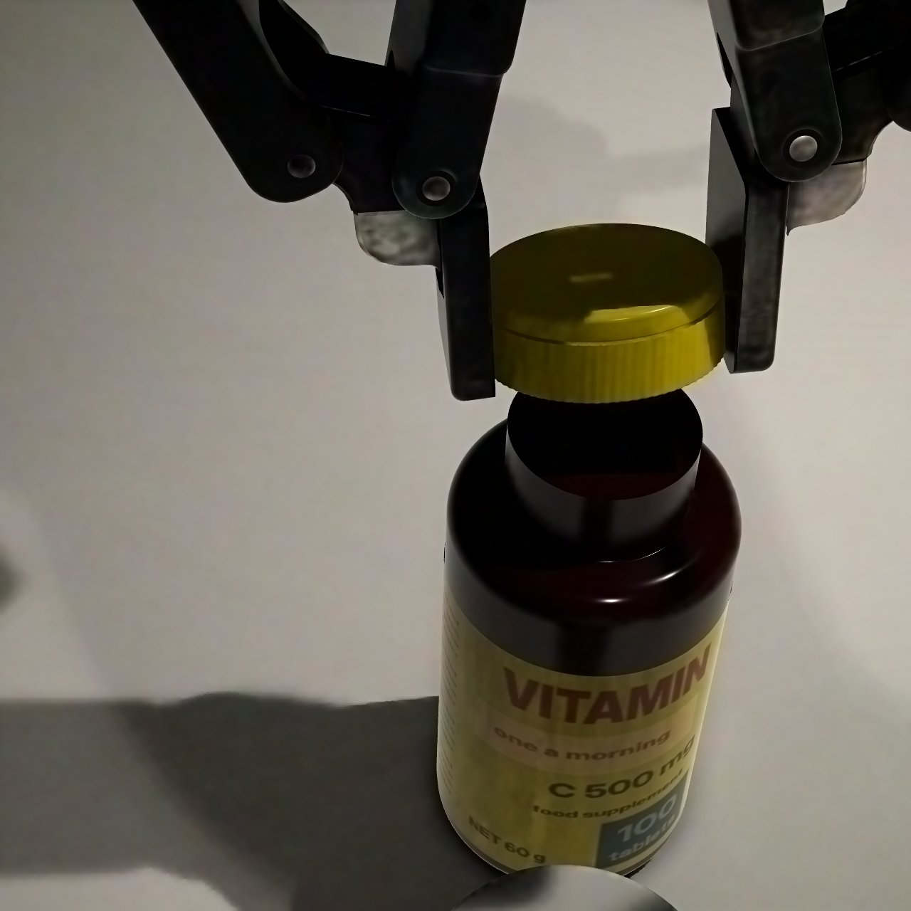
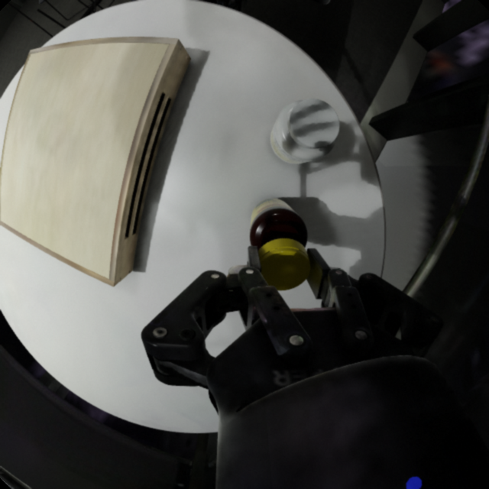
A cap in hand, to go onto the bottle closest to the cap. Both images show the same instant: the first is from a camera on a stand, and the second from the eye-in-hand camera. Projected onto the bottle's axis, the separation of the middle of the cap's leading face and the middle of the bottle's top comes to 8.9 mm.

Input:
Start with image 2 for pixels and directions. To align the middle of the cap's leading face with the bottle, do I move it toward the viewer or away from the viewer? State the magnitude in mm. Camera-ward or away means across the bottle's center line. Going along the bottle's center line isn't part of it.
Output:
toward, 8.3 mm

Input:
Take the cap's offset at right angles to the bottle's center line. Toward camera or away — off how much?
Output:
8.3 mm away from the camera.

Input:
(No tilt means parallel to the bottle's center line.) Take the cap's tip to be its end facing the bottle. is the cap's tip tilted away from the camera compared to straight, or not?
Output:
no

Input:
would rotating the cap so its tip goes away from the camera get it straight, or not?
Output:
yes
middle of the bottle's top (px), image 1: [605, 426]
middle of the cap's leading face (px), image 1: [602, 348]
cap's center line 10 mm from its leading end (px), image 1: [600, 292]
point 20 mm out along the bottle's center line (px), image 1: [616, 338]
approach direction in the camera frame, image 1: [-0.03, 0.68, 0.74]
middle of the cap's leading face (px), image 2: [281, 259]
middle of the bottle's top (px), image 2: [281, 244]
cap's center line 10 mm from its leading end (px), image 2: [283, 268]
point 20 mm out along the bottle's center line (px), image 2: [284, 253]
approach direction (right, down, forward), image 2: [0.05, -0.30, 0.95]
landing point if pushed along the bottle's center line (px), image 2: [280, 255]
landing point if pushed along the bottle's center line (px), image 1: [598, 386]
